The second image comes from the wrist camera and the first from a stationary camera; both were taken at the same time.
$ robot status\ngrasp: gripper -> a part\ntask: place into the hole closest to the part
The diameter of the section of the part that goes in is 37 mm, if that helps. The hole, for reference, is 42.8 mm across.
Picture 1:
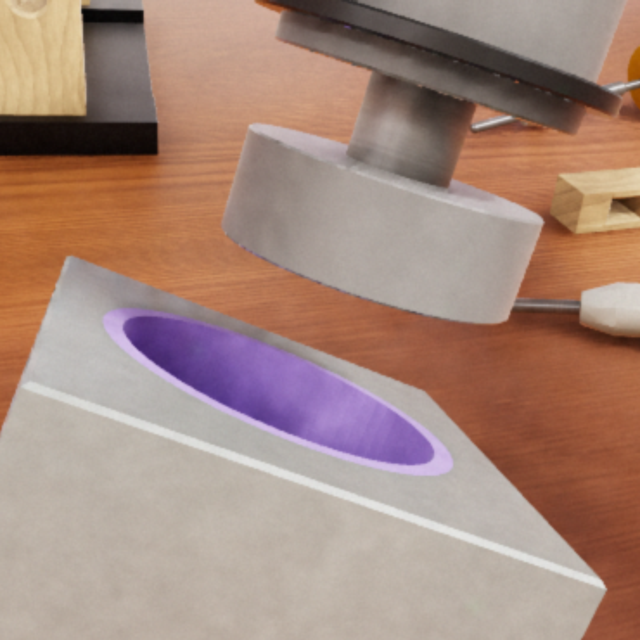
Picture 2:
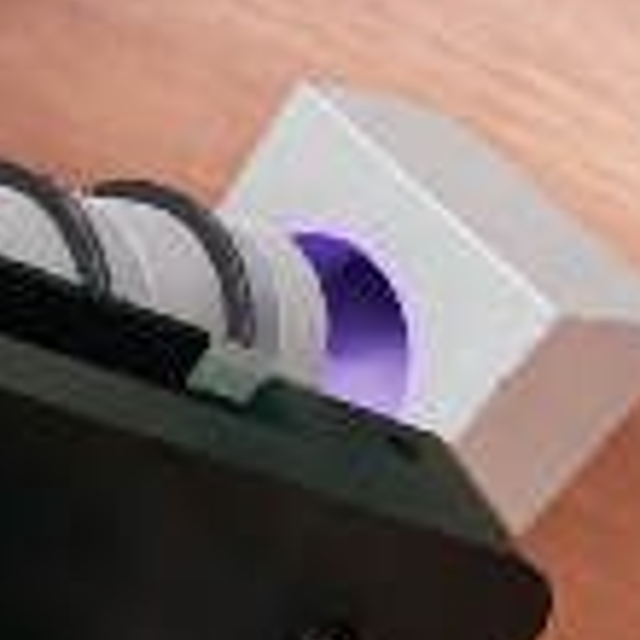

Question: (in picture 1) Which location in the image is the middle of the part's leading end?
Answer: (364, 269)

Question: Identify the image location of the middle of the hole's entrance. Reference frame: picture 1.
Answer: (281, 385)

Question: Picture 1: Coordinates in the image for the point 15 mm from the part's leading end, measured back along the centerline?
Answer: (403, 151)

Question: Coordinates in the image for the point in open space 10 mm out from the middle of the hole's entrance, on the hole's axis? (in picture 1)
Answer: (312, 314)

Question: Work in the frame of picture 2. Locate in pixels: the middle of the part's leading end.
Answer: (225, 330)

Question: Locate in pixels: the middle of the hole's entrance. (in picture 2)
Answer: (300, 359)

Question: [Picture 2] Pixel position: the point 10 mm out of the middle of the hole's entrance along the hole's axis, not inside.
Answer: (261, 357)

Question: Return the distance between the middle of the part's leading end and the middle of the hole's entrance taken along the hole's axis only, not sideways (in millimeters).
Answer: 18.1

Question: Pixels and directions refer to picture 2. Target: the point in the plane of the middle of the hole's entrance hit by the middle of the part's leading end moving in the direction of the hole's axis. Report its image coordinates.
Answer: (297, 335)

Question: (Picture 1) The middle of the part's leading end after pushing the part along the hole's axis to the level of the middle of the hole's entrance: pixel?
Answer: (307, 400)

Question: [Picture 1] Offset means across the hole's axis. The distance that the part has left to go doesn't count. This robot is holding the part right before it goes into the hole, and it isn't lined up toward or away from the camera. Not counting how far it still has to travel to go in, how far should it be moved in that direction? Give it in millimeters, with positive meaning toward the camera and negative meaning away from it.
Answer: -1.7 mm

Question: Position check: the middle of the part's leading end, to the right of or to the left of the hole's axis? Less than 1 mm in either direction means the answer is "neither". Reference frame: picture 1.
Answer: right

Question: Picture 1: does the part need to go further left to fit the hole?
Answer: yes

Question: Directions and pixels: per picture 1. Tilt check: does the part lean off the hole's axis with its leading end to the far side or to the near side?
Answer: far side

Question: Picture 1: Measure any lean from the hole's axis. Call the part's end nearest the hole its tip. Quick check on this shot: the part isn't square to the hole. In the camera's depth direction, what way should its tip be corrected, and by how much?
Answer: Toward the camera, 5°

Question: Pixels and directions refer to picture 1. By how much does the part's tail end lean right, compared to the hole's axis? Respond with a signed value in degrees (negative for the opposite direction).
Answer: -5

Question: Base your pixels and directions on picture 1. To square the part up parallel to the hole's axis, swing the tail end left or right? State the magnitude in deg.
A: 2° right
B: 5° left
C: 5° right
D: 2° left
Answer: C

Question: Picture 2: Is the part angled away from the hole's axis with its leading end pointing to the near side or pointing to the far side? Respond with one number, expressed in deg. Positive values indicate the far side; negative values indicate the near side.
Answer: 8

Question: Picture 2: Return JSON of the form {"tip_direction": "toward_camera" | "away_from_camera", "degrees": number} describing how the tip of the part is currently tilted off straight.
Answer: {"tip_direction": "away_from_camera", "degrees": 8}
